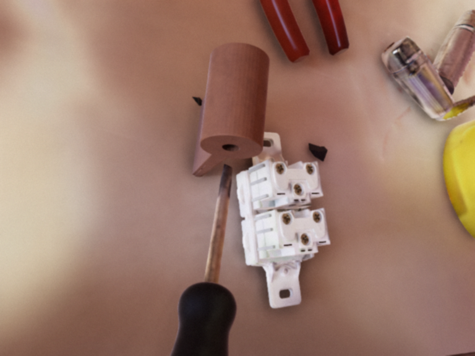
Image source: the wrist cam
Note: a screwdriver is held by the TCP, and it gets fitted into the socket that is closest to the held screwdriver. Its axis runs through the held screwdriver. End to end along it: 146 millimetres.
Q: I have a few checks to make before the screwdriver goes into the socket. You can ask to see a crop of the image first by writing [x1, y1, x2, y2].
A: [200, 130, 310, 240]
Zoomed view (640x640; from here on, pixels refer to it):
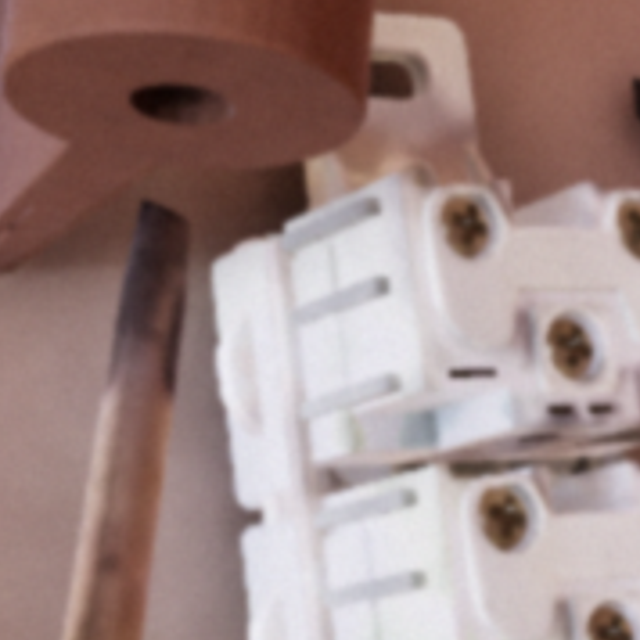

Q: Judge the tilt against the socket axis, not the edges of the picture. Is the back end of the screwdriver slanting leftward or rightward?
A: It slants leftward.

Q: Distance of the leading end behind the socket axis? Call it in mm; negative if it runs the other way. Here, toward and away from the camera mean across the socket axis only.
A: 0.5

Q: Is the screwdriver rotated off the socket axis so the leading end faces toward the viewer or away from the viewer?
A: away

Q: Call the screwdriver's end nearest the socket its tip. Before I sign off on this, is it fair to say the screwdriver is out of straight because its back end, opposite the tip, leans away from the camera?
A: No

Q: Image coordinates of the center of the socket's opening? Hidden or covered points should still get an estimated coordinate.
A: (181, 104)

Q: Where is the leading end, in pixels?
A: (166, 212)

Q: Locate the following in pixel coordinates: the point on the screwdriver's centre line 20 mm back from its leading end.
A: (137, 404)

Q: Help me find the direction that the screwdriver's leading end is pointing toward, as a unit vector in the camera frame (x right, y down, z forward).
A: [0.08, -0.66, 0.75]

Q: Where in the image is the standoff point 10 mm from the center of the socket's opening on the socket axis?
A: (168, 233)

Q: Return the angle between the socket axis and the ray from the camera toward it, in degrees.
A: 69°

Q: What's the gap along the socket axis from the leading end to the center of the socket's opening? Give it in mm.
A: 8.2 mm

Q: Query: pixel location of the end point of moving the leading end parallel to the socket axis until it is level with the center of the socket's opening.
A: (177, 106)

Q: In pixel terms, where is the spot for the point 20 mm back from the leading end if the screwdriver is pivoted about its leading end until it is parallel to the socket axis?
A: (139, 480)
